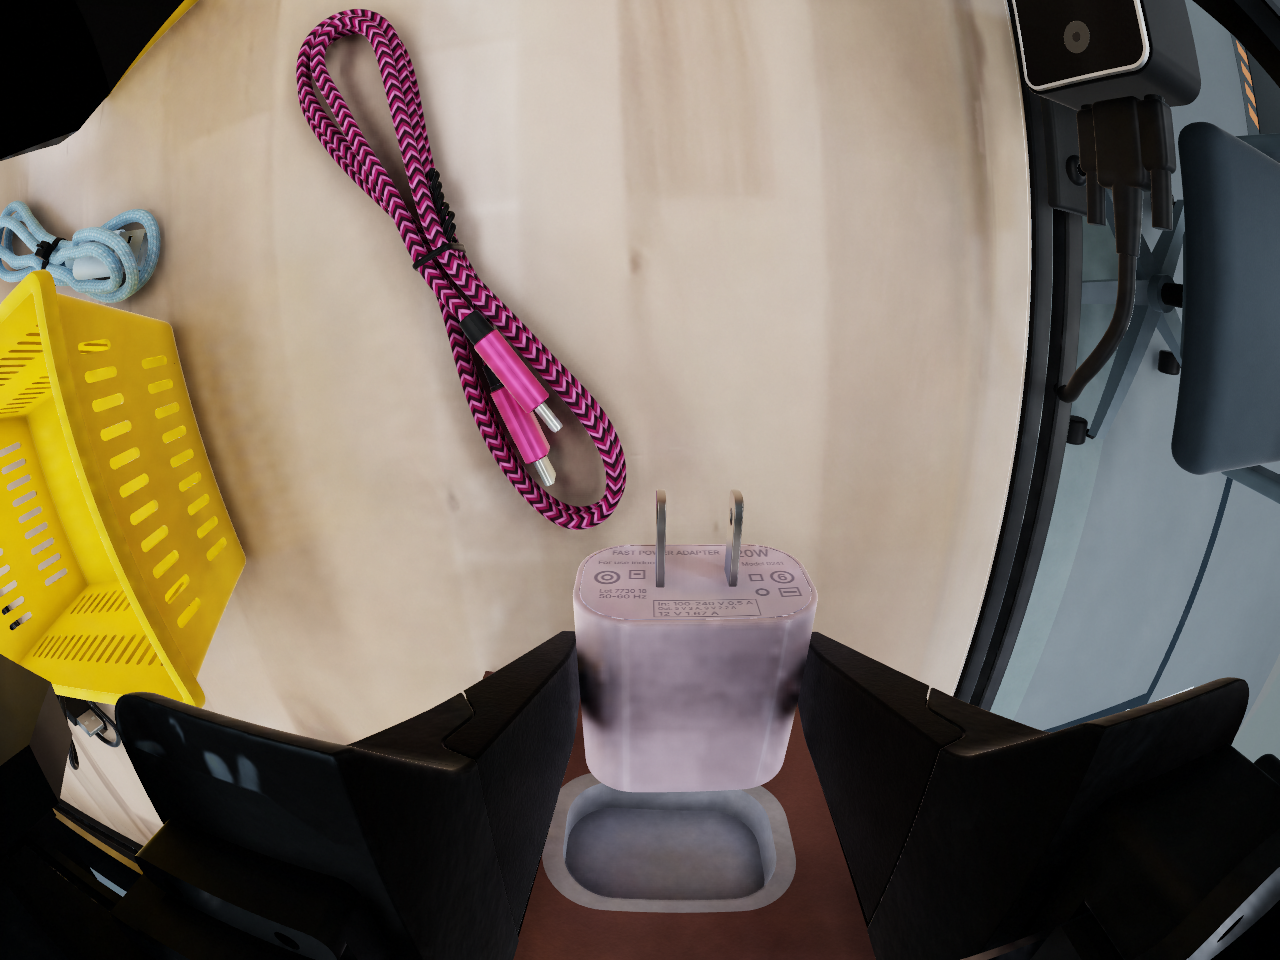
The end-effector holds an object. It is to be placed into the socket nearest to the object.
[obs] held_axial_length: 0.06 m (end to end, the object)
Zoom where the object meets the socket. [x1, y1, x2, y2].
[400, 390, 970, 960]
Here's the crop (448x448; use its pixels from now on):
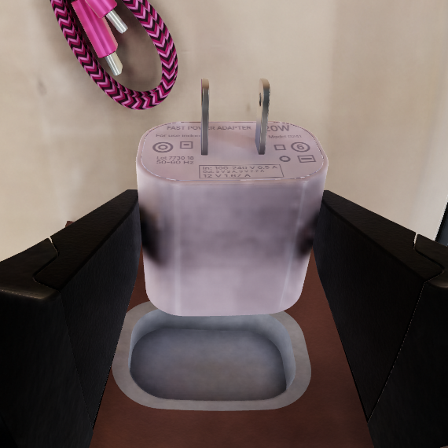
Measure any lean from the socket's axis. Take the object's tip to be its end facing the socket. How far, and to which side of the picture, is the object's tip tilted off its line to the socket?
5° to the right
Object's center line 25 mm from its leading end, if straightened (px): (236, 210)
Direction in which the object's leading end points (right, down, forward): [0.00, 0.94, 0.34]
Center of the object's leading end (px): (223, 278)
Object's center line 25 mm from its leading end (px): (228, 210)
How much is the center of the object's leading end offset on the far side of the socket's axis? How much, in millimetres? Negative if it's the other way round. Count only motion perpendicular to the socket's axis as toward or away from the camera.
12
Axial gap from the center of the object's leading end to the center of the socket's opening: 21 mm
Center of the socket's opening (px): (212, 352)
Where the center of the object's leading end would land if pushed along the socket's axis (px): (214, 321)
